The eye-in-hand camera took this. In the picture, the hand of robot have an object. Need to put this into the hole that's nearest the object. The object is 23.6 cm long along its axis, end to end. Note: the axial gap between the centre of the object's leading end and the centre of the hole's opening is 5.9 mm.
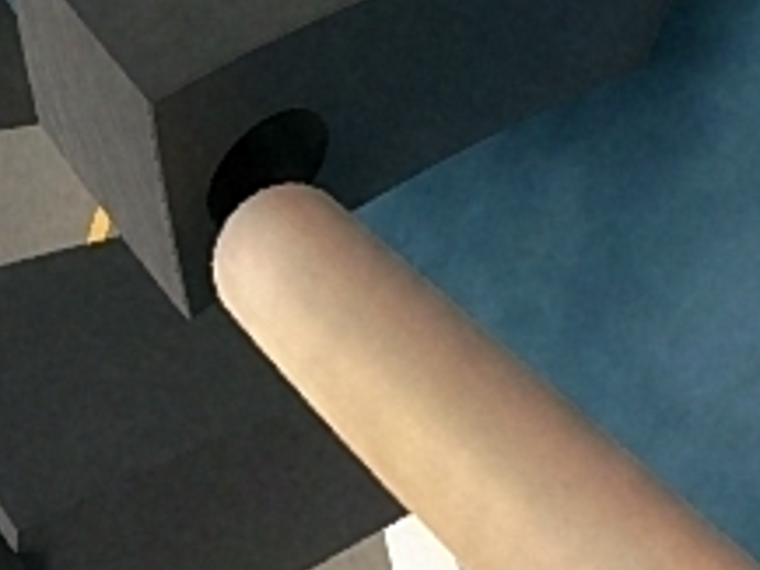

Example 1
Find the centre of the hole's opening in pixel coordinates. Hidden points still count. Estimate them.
(268, 172)

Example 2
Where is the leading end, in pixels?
(262, 235)

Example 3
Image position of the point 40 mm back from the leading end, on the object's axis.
(463, 440)

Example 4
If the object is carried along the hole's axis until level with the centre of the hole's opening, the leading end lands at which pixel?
(235, 205)

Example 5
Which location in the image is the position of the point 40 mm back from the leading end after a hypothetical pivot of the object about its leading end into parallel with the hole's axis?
(496, 484)

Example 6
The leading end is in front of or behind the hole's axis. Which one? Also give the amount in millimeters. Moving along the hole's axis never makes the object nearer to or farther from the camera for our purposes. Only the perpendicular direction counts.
0 mm

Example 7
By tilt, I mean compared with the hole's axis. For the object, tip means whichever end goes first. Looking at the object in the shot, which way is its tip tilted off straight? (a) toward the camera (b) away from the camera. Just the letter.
b

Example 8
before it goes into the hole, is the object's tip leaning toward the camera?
no

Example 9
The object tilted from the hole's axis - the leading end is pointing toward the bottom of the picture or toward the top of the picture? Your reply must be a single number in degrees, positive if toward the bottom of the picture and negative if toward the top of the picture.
1.3
